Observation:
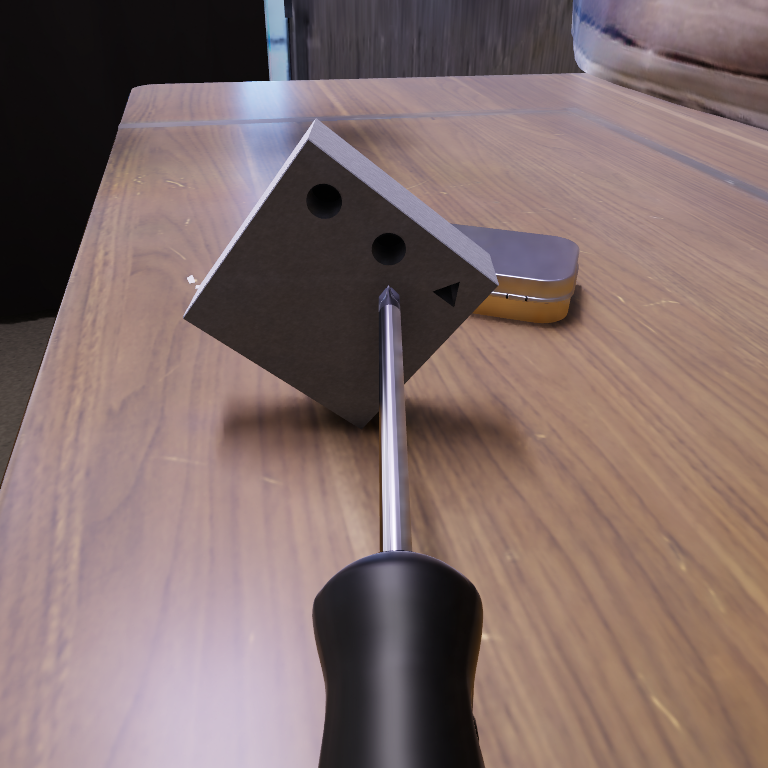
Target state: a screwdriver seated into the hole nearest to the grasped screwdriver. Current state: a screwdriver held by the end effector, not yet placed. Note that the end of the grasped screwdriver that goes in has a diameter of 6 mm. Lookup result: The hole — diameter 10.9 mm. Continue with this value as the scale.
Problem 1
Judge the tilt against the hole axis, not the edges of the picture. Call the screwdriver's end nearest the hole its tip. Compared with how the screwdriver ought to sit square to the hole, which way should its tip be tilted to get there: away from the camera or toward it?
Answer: Away from the camera
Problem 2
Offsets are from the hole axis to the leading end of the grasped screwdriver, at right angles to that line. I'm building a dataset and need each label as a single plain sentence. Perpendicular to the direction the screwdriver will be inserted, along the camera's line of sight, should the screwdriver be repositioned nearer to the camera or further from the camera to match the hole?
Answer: It should be repositioned nearer to the camera.
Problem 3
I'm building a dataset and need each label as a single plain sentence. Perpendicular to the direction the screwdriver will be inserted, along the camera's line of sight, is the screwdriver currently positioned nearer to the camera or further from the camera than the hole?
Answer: It is positioned further from the camera.
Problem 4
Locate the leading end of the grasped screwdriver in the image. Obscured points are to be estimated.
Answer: (388, 288)
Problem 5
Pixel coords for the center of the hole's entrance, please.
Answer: (388, 249)
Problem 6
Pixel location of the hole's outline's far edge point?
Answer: (388, 265)
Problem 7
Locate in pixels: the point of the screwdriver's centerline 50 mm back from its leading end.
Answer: (391, 396)
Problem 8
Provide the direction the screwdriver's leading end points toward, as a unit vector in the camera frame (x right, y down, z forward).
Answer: [-0.01, -0.61, 0.79]
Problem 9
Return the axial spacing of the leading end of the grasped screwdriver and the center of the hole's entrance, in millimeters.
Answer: 23.9 mm
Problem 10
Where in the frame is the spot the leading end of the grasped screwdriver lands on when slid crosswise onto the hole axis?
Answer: (388, 281)
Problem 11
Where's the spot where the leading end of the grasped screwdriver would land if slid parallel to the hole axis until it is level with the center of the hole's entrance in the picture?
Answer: (389, 256)
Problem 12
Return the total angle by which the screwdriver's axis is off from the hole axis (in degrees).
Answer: 5 degrees
